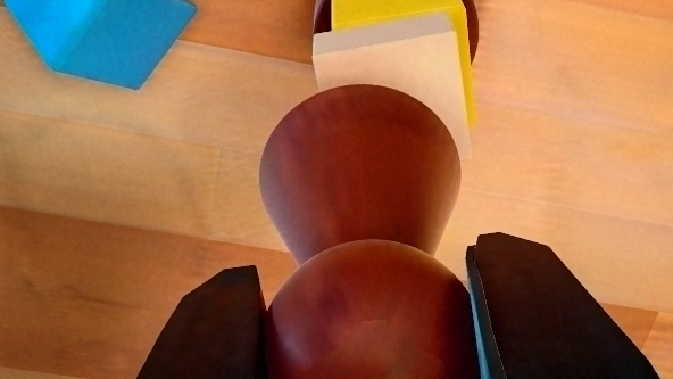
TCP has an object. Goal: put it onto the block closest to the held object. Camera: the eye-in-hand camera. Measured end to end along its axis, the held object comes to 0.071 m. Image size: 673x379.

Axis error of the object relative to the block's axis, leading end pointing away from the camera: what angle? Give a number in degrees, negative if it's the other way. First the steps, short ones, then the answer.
Leading end at [360, 176]
50 mm back along its center line: [373, 332]
If it were straight, that would be at [370, 337]
The difference has a component of 4.3 px toward the camera
At about 5.57 px/mm, that's 4.3 / 5.57 = 0.8 mm
Its back end leans asin(0.8 / 50) = 1° that way, so its leading end points away from the camera
So: 1
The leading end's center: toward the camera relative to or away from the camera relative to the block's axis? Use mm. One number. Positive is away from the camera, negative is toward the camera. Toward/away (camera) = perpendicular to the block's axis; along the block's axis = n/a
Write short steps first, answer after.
Leading end at [360, 176], block at [395, 110]
Gap along the axis ≈ 8.8 mm
Pushed straight on, it lands at [358, 156]
Its miss has a component of 41.7 px away from the camera
Scale that way ≈ 4.48 px/mm
Offset = 41.7 / 4.48 = 9.3 mm
So: 9.3
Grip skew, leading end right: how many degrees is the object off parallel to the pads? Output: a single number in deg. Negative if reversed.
-1
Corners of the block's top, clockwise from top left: [310, 55], [457, 29], [474, 161], [338, 184]
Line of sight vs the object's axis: 27°
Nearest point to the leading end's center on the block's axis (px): [398, 128]
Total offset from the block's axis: 12.5 mm
